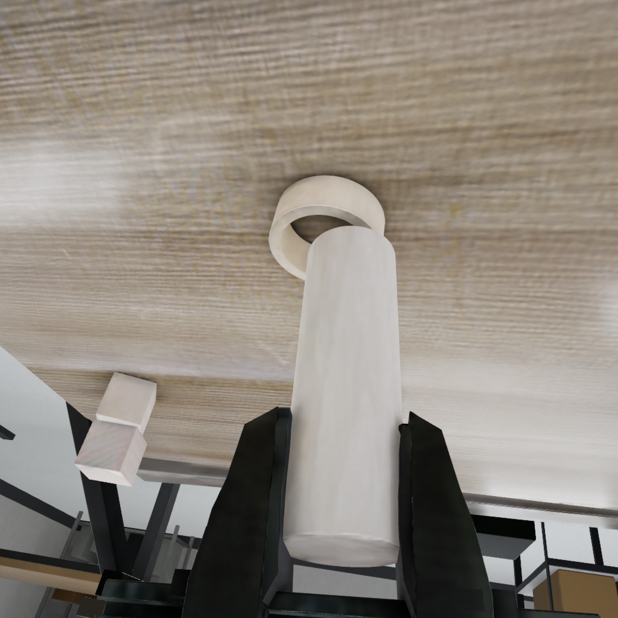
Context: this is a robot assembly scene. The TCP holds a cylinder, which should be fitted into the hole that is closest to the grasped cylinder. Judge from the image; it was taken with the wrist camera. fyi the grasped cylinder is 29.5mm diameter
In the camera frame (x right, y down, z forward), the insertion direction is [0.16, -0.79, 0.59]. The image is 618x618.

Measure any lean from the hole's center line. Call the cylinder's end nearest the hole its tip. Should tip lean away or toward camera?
toward
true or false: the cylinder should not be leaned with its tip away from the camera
true
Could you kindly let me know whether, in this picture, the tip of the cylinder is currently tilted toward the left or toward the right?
The tip is tilted toward the left.
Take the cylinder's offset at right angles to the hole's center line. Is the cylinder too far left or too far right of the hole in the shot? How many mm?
Right, 9.8 mm
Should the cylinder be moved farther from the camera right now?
Yes
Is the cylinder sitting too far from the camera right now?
No
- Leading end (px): (351, 257)
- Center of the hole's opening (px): (324, 249)
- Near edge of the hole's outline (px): (329, 216)
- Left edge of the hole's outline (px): (279, 241)
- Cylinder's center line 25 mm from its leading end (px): (349, 315)
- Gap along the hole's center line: 7.5 mm
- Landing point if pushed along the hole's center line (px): (353, 242)
